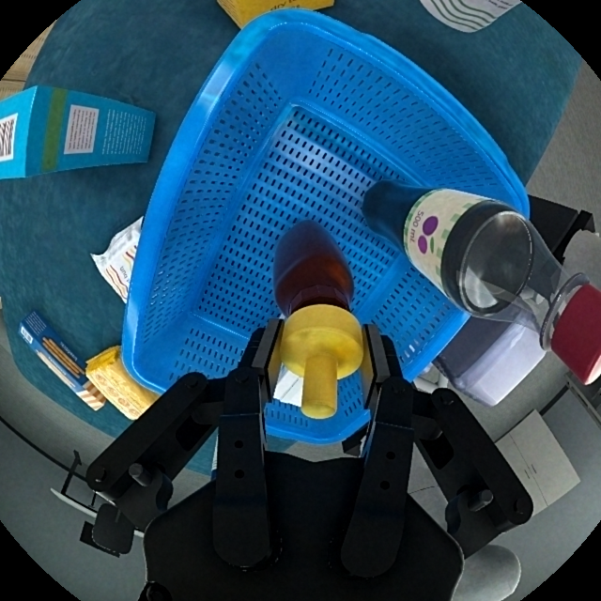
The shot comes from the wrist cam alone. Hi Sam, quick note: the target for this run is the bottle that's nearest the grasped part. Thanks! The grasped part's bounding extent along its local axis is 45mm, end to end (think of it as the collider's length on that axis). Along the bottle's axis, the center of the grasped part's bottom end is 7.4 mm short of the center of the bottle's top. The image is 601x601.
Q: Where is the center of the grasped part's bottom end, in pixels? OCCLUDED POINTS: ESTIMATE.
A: (322, 334)
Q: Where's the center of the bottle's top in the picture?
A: (321, 322)
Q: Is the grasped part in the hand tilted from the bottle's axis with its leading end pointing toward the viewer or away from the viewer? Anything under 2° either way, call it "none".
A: Toward
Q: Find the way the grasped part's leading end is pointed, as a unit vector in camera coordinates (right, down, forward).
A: [0.09, -0.62, 0.78]
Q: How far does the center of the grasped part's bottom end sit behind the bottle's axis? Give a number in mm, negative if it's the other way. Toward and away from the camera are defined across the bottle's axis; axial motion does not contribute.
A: 2.5
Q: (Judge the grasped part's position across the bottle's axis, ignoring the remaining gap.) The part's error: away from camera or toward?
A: Away from the camera.
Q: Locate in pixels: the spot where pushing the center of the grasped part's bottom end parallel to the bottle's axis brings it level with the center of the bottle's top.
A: (320, 326)
